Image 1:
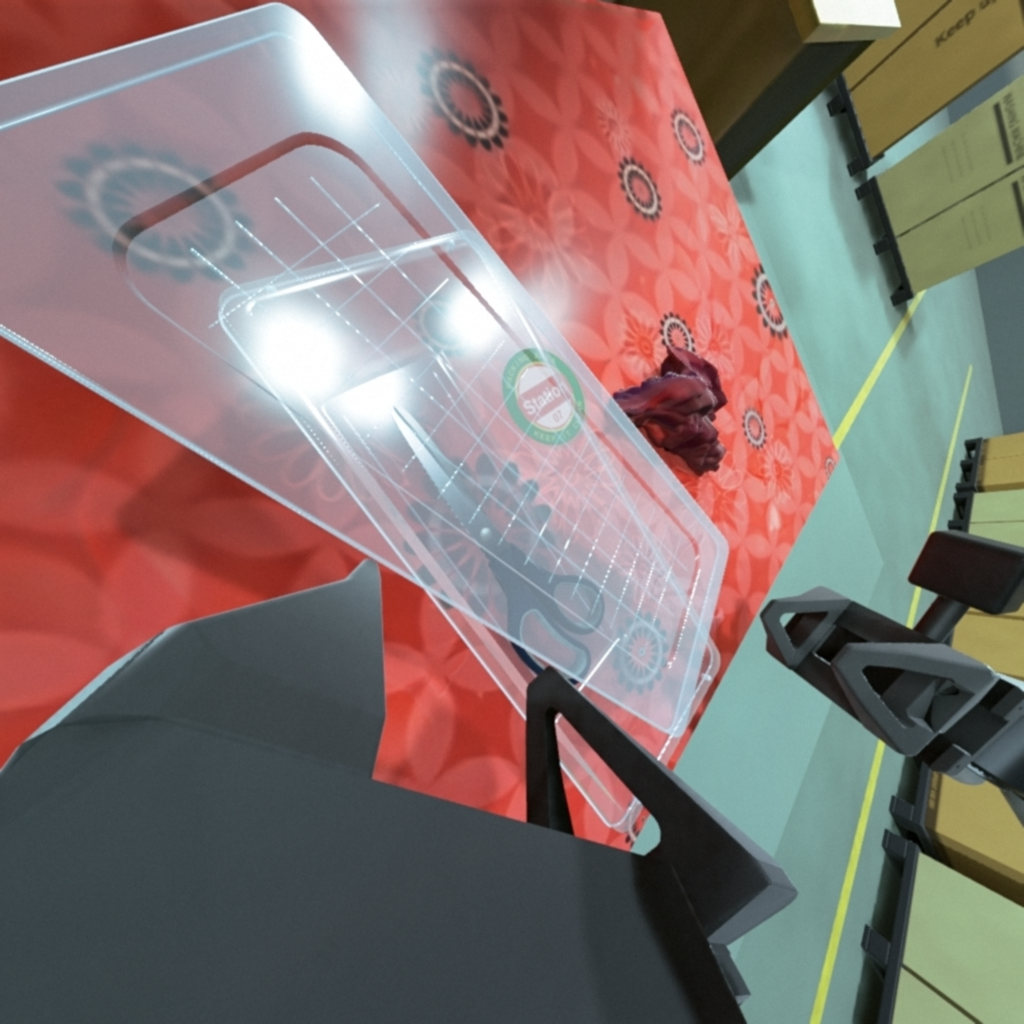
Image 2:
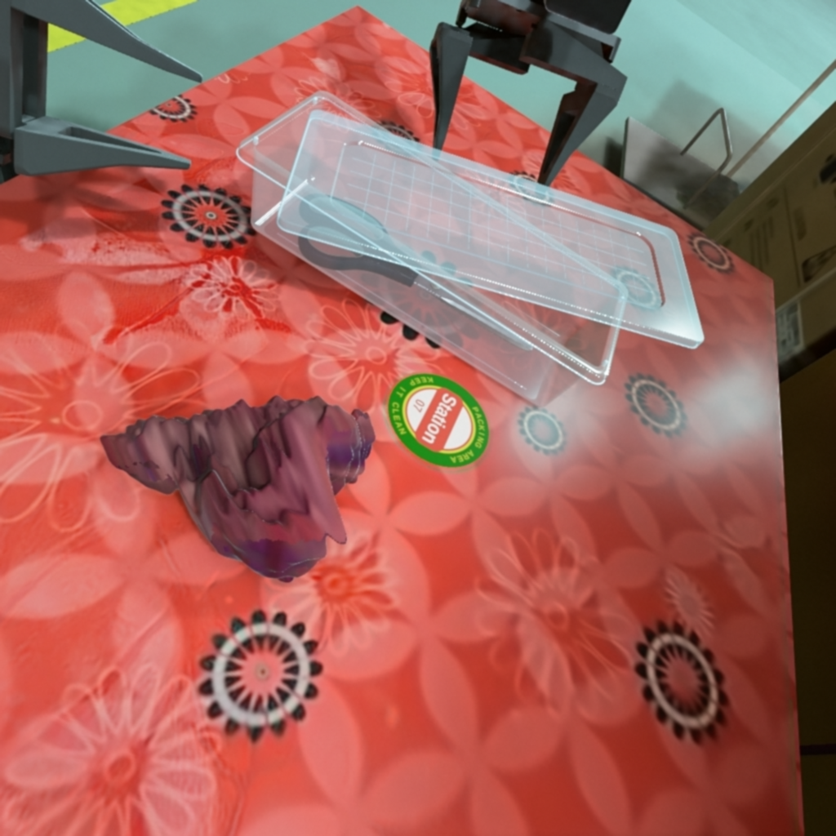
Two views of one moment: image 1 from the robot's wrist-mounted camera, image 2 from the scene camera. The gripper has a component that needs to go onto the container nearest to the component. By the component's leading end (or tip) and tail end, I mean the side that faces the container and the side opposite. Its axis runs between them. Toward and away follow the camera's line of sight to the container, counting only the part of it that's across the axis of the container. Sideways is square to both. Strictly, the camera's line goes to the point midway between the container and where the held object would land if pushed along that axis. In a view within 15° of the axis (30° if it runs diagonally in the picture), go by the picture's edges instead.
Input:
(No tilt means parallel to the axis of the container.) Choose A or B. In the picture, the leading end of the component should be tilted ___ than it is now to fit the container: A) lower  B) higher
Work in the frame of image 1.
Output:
A

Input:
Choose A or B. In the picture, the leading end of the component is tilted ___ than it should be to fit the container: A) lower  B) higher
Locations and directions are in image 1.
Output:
B

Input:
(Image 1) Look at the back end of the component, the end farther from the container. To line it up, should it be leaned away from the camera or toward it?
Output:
Toward it

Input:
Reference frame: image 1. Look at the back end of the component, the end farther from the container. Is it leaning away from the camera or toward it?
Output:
Away

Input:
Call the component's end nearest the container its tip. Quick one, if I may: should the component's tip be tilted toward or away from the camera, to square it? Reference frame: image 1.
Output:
Away

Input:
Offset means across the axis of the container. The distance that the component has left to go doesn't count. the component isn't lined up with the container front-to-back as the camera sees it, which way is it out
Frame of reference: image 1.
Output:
forward, toward the camera

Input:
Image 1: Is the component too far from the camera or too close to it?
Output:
Too close to the camera, by 14 mm.

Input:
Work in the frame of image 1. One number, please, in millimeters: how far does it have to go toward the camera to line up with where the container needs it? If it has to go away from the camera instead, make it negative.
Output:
-14 mm

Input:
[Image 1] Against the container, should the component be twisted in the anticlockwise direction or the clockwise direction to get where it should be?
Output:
clockwise

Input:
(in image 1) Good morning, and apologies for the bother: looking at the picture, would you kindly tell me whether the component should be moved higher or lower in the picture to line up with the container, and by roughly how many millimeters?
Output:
Lower, by 29 mm

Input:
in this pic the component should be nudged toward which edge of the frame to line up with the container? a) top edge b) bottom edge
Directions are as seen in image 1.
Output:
b

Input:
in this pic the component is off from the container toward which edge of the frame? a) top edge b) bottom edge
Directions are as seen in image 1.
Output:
a
